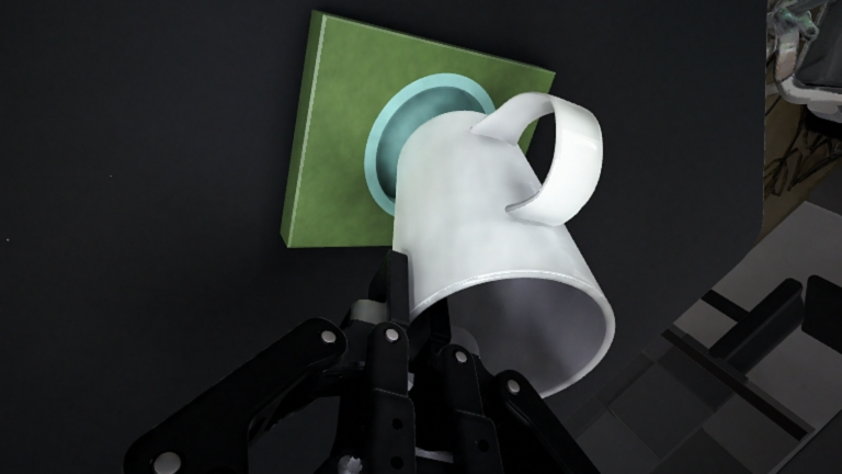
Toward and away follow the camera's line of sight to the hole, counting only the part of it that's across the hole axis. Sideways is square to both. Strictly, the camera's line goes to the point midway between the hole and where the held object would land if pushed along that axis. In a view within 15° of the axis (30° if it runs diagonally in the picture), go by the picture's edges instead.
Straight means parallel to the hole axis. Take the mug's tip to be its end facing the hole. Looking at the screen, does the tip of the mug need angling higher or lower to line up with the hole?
Lower
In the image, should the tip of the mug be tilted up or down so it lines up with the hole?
down
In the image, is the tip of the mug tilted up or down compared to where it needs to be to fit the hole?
up
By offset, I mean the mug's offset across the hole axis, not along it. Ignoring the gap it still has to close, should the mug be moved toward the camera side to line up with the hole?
Yes
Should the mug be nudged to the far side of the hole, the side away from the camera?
No
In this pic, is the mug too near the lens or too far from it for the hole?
Too far
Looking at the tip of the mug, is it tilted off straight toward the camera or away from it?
Away
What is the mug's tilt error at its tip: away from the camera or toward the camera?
The tip is off by 13.1° away from the camera.
